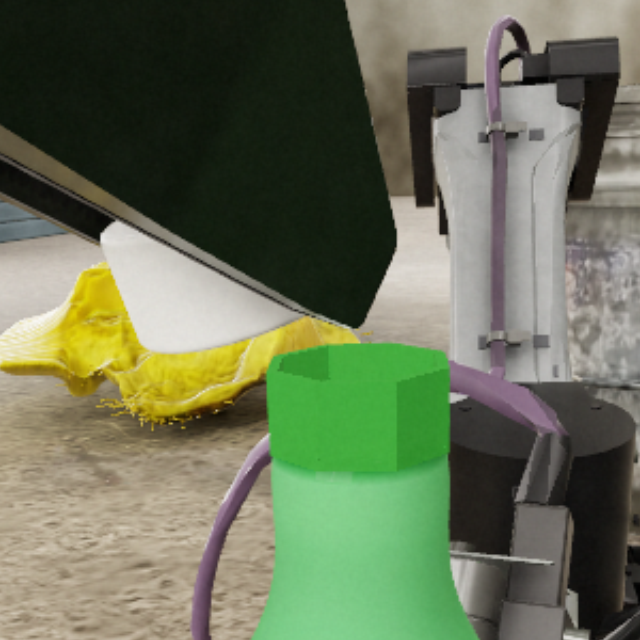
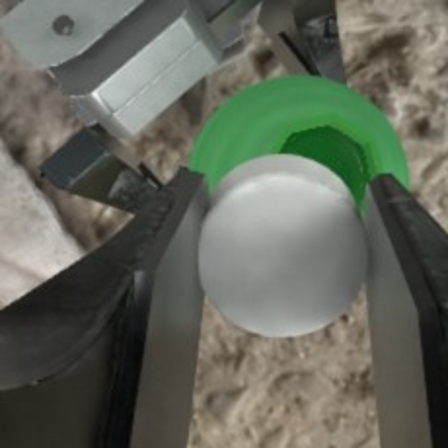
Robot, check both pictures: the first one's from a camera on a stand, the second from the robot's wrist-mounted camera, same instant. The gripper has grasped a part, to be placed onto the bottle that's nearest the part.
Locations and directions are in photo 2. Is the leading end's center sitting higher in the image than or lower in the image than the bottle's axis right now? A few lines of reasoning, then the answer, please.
Leading end at (281, 230), bottle at (324, 173)
Gap along the axis ≈ 7.4 mm
Pushed straight on, it lands at (280, 229)
Its miss has a component of 55.7 px toward the bottom of the picture
Scale that way ≈ 5.07 px/mm
Offset = 55.7 / 5.07 = 11.0 mm
Answer: Lower
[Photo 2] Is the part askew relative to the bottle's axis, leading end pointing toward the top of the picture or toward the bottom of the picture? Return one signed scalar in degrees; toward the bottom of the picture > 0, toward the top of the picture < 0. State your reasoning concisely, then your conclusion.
Leading end at (281, 230)
10 mm back along its center line: (281, 248)
If it were straight, that would be at (282, 232)
The difference has a component of 16.4 px toward the bottom of the picture
At about 5.7 px/mm, that's 16.4 / 5.7 = 2.9 mm
Its rear end leans asin(2.9 / 10) = 17° that way, so its leading end points toward the top of the picture
Answer: -17
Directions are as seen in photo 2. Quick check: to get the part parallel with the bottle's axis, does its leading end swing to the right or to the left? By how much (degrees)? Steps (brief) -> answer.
Leading end at (281, 230)
10 mm back along its center line: (281, 248)
If it were straight, that would be at (282, 232)
The difference has a component of 0.6 px to the left
At about 5.69 px/mm, that's 0.6 / 5.69 = 0.1 mm
Its rear end leans asin(0.1 / 10) = 1° that way, so its leading end points to the right
Answer: 1 deg left
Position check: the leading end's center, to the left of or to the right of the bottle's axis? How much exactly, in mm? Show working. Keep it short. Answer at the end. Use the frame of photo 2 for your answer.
Leading end at (281, 230), bottle at (324, 173)
Gap along the axis ≈ 7.4 mm
Pushed straight on, it lands at (280, 229)
Its miss has a component of 44.6 px to the left
Scale that way ≈ 5.06 px/mm
Offset = 44.6 / 5.06 = 8.8 mm
Answer: 8.8 mm left
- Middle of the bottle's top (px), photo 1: (357, 361)
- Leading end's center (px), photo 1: (249, 305)
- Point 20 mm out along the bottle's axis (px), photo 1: (354, 202)
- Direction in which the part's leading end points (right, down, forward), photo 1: [0.31, 0.86, 0.40]
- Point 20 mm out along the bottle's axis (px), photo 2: (333, 169)
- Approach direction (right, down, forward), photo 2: [-0.03, 0.02, 1.00]
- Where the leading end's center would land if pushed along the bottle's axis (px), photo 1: (252, 361)
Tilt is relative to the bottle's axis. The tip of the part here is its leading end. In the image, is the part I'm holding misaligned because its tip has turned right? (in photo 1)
Yes
